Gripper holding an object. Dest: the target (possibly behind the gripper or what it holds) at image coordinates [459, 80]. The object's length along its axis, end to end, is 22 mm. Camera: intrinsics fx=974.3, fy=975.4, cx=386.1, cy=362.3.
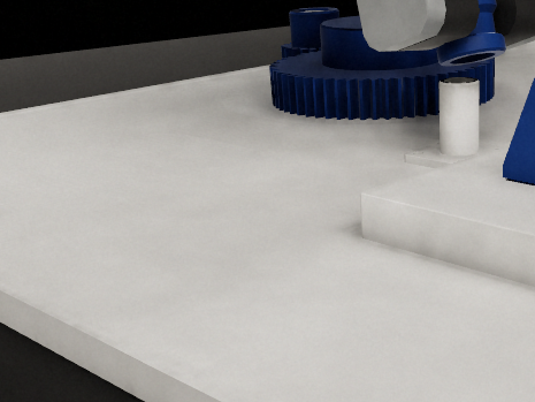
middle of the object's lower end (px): (472, 58)
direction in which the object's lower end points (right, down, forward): [0.18, 0.97, 0.14]
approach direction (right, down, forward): [0.04, 0.90, 0.43]
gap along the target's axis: 4.9 mm
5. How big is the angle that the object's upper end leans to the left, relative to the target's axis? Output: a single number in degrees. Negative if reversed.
9
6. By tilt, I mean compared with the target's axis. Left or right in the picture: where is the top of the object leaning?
Left
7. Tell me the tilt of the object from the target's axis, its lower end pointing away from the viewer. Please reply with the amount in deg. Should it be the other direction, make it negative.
-17
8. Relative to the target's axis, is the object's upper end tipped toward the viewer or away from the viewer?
away
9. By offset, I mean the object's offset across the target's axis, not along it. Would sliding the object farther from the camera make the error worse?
No
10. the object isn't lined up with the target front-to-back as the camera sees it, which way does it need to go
back, away from the camera
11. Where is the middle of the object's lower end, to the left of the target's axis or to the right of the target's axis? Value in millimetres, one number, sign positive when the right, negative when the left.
2.8
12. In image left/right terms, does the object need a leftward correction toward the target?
Yes
